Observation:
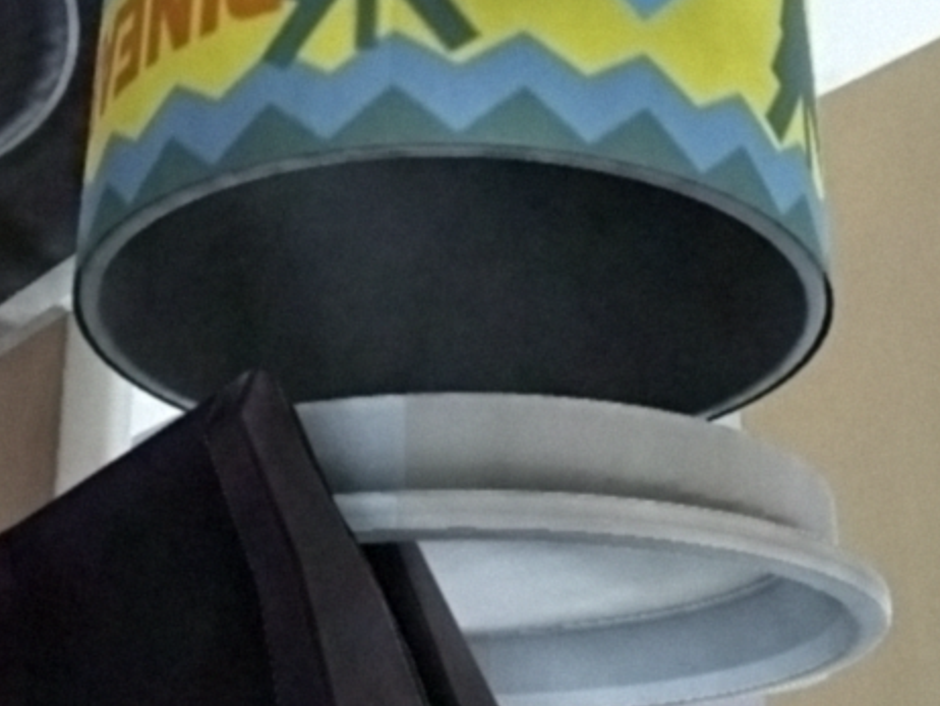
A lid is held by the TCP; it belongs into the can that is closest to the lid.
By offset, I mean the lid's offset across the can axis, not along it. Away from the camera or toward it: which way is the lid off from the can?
toward
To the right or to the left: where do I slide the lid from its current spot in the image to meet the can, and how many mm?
To the left, 0.7 mm
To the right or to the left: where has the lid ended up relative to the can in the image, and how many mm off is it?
To the right, 0.7 mm
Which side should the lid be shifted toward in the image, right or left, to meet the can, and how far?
Left, 0.7 mm
